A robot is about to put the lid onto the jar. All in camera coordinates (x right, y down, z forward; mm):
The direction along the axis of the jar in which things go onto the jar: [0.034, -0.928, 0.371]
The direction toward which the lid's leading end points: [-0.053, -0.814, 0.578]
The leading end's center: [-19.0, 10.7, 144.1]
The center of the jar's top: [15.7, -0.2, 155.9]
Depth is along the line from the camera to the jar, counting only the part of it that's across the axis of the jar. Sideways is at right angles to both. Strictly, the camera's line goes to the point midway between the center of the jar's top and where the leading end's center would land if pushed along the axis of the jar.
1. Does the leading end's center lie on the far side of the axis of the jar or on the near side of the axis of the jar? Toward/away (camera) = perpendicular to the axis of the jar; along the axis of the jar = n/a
Near side
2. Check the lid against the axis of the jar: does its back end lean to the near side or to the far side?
Near side
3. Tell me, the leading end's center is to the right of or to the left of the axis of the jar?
Left
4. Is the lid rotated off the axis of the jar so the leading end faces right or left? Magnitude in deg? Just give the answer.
Left, 4.6 deg
